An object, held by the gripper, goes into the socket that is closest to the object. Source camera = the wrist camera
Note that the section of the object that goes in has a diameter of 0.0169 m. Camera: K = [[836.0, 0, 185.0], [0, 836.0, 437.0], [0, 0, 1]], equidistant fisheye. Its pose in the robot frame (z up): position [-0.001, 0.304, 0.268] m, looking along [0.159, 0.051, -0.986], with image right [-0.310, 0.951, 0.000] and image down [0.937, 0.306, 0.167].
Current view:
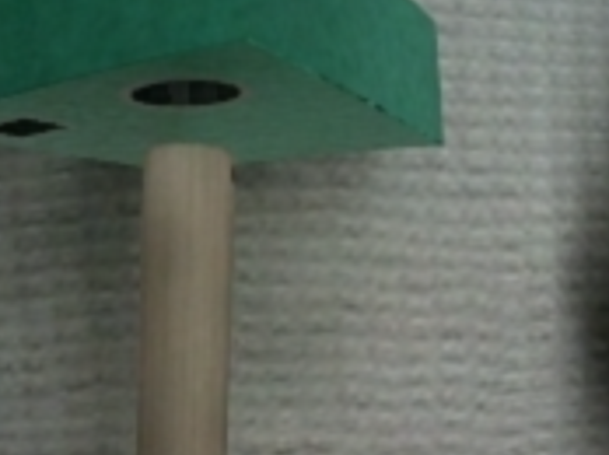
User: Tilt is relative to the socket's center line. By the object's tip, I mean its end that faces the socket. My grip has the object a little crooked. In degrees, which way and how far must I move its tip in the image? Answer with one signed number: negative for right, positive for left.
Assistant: 3.2°
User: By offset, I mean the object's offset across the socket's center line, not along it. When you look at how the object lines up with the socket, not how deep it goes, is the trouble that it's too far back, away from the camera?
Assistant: No
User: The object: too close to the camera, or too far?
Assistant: Too close
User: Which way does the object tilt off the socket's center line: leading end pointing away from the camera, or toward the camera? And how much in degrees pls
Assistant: Toward, 0.2 degrees
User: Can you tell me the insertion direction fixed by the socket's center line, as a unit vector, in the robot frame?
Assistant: [-0.94, -0.34, 0.00]
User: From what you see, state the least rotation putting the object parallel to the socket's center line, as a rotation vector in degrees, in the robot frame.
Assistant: [0, 0, 3]
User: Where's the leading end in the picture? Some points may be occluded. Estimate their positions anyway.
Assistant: x=189, y=148
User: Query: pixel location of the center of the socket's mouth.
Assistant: x=185, y=94
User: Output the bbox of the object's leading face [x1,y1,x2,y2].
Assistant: [145, 140, 234, 155]
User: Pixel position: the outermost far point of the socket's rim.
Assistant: x=186, y=106
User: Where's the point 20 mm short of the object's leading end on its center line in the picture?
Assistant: x=187, y=255
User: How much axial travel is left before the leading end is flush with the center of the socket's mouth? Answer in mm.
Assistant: 12.9 mm
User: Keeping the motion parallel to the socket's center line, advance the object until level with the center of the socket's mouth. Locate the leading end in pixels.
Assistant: x=187, y=81
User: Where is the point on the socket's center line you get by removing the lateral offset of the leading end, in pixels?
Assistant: x=187, y=157
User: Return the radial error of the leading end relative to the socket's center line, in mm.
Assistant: 9.7 mm
